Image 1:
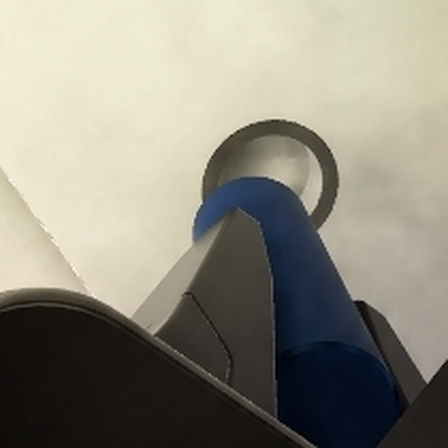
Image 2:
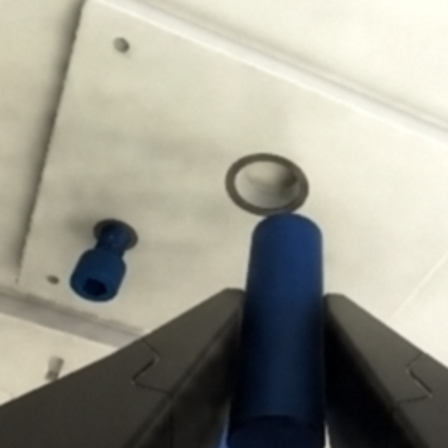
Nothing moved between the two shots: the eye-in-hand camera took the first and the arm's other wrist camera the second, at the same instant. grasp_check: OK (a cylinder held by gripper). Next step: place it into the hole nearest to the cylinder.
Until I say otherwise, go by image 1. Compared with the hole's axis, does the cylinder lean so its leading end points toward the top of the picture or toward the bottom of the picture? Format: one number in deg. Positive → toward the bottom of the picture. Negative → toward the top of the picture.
0
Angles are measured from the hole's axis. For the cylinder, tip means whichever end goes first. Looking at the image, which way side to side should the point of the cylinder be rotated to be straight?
Left
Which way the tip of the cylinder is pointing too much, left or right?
It points too much to the right.
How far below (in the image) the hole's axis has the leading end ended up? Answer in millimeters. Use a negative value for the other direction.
-1.7
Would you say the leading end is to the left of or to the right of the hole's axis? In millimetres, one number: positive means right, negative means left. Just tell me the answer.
-8.0
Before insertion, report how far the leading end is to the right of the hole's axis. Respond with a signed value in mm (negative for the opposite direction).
-8.0
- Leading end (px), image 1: x=250, y=230
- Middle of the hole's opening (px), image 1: x=270, y=187
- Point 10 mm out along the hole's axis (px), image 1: x=286, y=210
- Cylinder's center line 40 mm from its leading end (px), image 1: x=304, y=373
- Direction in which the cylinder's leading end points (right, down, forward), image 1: [-0.11, -0.25, 0.96]
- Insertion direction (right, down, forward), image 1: [-0.19, -0.24, 0.95]
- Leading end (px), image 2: x=287, y=238
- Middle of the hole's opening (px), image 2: x=266, y=186
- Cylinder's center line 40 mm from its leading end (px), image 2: x=278, y=396
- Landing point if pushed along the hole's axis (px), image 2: x=295, y=178
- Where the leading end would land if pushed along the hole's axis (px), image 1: x=220, y=180
